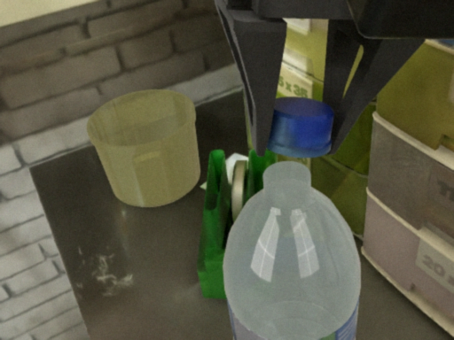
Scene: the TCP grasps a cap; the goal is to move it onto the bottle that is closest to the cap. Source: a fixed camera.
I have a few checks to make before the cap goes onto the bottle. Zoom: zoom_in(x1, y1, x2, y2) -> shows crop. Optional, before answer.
zoom_in(200, 80, 370, 250)
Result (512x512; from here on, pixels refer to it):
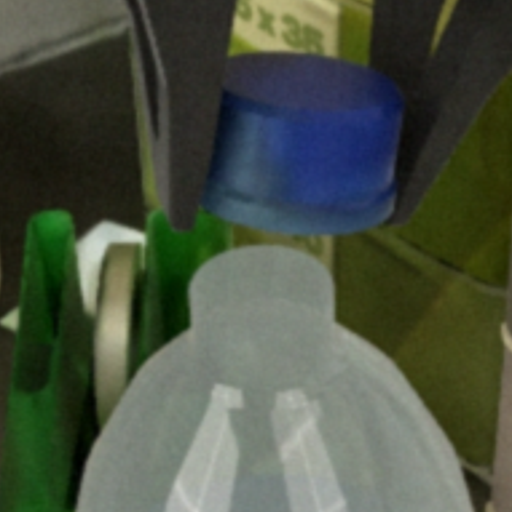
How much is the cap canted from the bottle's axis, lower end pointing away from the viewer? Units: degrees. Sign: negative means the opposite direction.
-12.8
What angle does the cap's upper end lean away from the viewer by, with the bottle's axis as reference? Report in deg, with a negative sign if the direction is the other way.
12.8
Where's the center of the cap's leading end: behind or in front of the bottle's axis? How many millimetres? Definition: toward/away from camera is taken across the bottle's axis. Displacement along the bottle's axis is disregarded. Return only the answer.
2.8 mm in front
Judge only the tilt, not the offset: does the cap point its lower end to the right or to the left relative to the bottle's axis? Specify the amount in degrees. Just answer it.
8.7° left
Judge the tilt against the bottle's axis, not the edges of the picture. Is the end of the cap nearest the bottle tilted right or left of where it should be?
left
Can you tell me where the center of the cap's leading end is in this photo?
(288, 192)
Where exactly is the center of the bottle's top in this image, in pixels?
(260, 288)
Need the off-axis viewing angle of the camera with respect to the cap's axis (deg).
68.0
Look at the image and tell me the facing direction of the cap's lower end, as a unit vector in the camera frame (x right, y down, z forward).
[-0.06, 0.90, 0.44]
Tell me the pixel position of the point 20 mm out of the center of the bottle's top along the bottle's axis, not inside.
(256, 198)
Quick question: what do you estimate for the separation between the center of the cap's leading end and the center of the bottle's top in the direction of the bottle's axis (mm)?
22.9
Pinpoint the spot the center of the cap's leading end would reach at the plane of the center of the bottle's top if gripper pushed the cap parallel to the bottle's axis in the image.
(291, 296)
